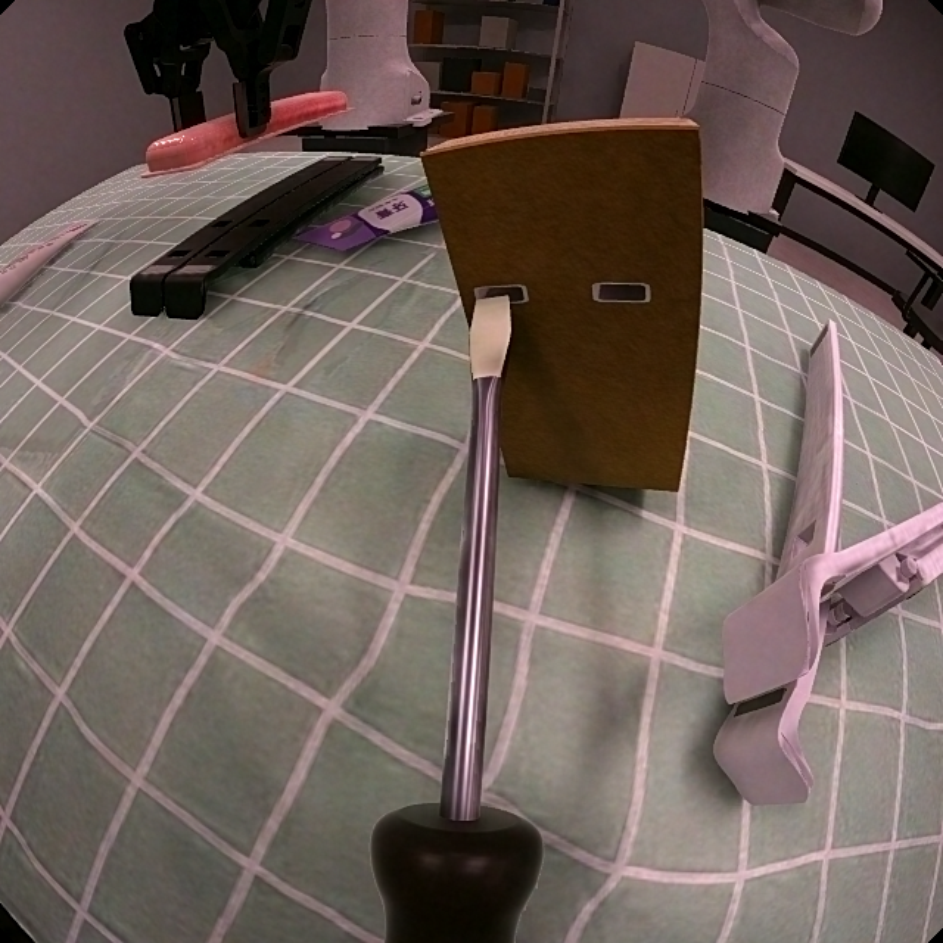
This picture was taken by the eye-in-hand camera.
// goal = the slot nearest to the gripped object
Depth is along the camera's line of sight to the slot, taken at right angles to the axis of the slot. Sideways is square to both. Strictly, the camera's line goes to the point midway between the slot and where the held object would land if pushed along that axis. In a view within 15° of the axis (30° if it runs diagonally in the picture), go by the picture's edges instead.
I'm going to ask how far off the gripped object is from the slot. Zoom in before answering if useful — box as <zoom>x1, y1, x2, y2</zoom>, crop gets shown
<zoom>400, 250, 550, 400</zoom>
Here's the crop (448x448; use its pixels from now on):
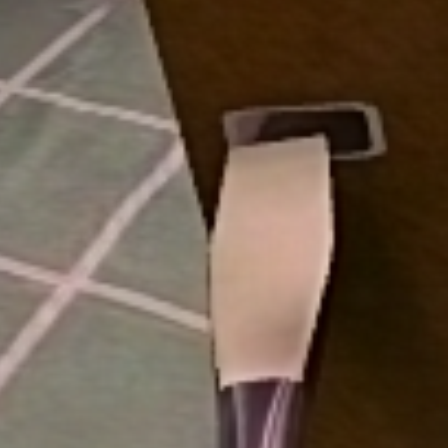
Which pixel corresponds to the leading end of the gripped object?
(279, 146)
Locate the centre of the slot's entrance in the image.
(302, 133)
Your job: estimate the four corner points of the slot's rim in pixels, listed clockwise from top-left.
(232, 114), (365, 106), (373, 153), (243, 159)
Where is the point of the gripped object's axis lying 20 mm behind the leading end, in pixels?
(268, 335)
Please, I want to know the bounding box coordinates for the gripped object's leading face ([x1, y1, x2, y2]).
[227, 134, 331, 157]
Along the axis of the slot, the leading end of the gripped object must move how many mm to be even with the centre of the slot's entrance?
2.3 mm
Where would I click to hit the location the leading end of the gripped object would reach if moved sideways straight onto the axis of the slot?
(295, 146)
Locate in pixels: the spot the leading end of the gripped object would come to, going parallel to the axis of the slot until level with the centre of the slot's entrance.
(286, 132)
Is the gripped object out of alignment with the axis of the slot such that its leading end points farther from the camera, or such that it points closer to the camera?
Closer
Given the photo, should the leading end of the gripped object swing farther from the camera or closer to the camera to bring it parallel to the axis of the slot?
Farther
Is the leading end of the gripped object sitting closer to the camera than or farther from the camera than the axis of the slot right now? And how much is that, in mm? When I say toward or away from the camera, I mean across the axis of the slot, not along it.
Farther, 0.7 mm
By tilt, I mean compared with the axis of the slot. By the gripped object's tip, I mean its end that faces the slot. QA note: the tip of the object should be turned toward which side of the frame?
Right
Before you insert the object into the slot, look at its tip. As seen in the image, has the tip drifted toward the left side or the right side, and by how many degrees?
The left side, 17 degrees
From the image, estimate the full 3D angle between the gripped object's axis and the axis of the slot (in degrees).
17°
